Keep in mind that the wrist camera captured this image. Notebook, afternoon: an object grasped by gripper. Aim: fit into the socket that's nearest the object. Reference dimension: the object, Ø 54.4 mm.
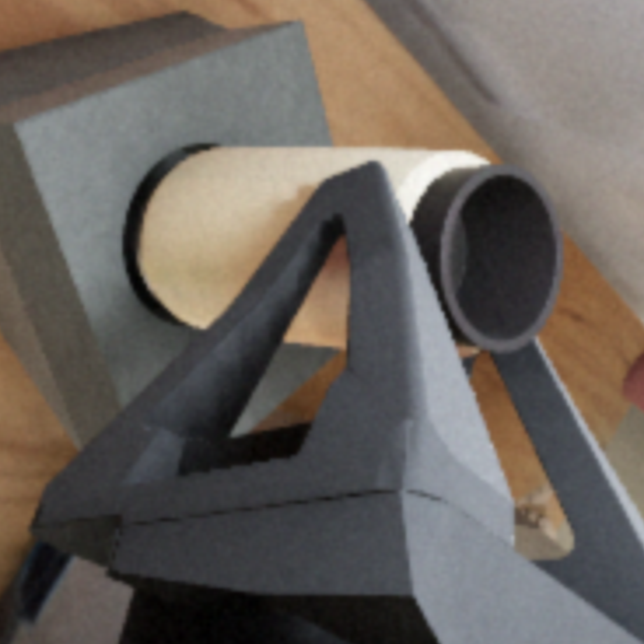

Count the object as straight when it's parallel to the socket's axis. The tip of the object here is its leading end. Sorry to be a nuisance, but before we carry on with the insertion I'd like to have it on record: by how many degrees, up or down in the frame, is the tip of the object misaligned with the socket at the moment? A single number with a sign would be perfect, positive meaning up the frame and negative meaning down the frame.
-2°
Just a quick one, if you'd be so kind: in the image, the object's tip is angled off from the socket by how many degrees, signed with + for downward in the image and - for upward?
+2°
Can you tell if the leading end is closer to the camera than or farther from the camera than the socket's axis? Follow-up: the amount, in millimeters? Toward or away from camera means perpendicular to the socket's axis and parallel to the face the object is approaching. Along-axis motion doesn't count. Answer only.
1.4 mm closer
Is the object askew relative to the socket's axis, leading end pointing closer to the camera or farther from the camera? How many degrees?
11 degrees farther
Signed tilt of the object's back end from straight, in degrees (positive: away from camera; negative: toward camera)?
-11°
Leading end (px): (217, 237)
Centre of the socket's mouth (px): (203, 234)
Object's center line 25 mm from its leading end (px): (259, 240)
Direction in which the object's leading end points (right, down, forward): [-0.62, 0.05, 0.78]
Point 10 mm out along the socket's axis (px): (223, 237)
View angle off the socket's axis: 38 degrees
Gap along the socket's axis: 8.5 mm
